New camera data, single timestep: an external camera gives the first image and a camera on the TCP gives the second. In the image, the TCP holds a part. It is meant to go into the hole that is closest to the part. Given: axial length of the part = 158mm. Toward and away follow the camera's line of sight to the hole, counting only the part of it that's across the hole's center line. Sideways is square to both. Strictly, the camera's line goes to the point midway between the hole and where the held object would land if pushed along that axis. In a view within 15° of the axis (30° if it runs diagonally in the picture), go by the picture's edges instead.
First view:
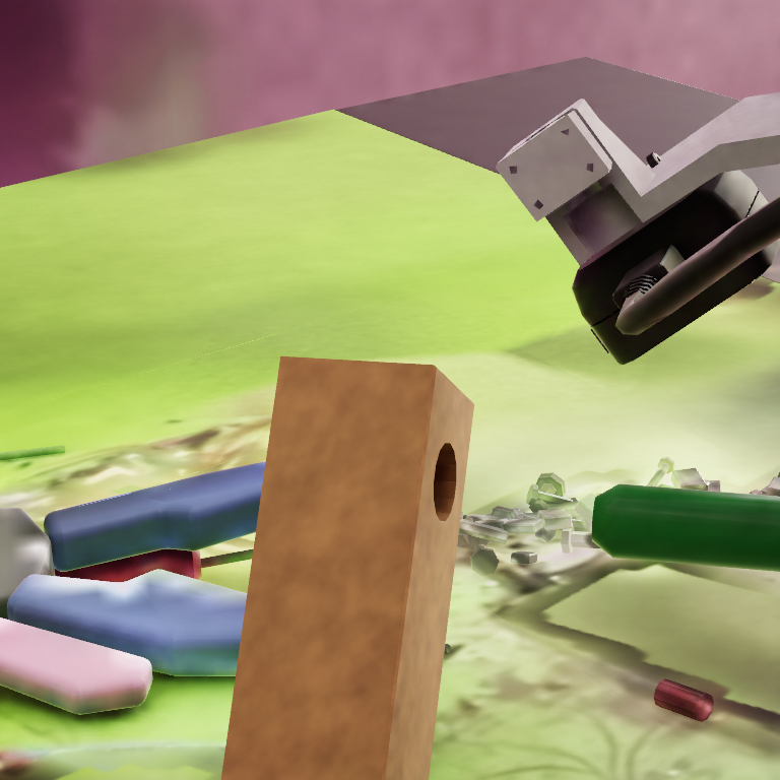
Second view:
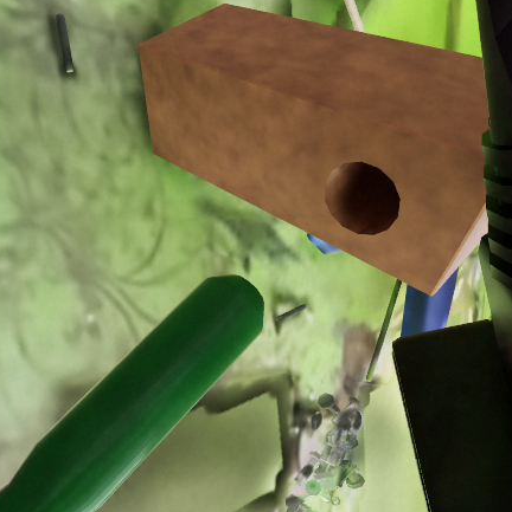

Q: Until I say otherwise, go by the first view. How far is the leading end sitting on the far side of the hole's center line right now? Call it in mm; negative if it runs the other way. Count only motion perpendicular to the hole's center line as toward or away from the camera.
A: +6
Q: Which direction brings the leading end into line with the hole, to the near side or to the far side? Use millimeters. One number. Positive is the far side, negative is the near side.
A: -6
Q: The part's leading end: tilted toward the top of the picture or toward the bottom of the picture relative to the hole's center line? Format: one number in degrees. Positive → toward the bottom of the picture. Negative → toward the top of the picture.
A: 0
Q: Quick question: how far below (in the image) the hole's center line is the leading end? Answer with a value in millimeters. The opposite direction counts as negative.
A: +6
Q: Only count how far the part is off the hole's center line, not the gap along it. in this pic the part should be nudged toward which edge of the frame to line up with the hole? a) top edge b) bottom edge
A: a
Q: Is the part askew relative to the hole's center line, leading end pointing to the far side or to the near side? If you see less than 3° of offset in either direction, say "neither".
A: near side
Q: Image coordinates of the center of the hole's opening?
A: (445, 482)
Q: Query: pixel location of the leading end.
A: (593, 518)
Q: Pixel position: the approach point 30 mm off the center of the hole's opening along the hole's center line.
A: (573, 491)
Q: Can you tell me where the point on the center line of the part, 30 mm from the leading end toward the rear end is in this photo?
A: (727, 529)
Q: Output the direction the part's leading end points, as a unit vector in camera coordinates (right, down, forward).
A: [-0.98, -0.07, 0.19]
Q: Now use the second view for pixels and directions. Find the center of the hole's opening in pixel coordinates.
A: (359, 200)
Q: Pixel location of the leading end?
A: (246, 291)
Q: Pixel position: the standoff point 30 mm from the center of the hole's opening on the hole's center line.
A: (277, 271)
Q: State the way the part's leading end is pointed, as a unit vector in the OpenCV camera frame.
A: [0.70, -0.66, 0.28]
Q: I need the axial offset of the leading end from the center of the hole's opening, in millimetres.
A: 34 mm
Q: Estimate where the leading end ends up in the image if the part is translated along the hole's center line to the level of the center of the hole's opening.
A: (335, 214)
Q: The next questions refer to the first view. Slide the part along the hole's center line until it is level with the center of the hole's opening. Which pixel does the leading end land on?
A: (450, 508)
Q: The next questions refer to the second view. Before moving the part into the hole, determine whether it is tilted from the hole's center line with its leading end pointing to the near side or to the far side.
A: near side
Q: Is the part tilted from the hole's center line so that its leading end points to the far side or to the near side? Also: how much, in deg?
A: near side, 5°
